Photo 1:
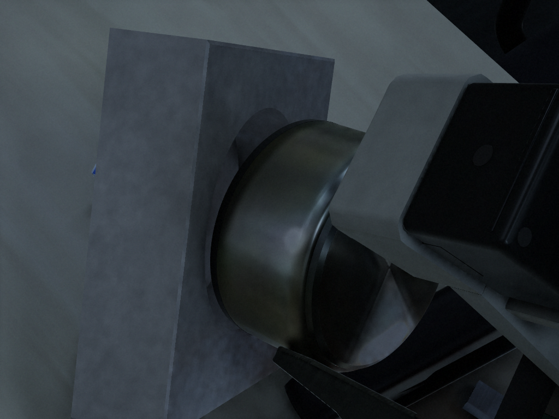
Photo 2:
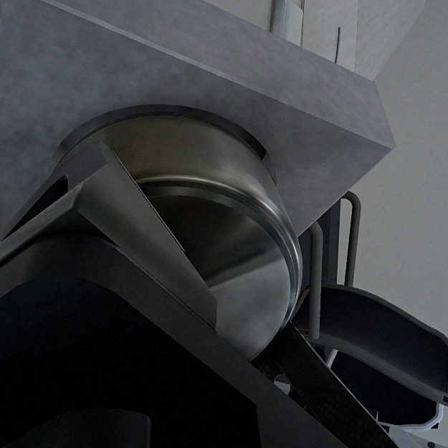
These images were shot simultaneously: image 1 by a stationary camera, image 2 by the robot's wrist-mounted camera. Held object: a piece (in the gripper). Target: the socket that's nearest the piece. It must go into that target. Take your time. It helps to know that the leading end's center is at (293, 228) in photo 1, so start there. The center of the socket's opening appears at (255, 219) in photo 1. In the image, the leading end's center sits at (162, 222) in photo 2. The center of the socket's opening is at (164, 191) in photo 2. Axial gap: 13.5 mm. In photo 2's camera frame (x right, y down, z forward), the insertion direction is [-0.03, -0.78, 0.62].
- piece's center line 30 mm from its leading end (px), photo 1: (367, 258)
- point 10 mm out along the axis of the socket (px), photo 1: (284, 224)
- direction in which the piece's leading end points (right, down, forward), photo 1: [-0.72, -0.28, 0.64]
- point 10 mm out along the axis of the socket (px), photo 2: (163, 215)
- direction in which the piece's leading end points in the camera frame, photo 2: [-0.12, -0.51, 0.85]
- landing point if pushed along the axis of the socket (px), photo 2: (164, 188)
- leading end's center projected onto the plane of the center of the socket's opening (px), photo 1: (254, 221)

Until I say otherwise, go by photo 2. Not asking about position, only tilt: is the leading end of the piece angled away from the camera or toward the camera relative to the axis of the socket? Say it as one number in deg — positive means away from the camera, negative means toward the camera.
20.8

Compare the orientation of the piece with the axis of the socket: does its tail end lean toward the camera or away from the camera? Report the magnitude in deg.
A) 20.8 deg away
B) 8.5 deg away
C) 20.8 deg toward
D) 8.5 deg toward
C

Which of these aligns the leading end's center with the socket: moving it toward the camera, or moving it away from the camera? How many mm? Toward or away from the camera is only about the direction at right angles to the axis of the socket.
away, 1.2 mm

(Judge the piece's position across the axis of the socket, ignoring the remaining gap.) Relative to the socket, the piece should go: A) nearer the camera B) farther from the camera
B

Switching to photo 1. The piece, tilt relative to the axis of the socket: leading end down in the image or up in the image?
up

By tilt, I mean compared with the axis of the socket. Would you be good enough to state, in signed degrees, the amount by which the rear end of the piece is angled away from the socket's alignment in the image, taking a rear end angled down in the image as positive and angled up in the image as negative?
+8.6°
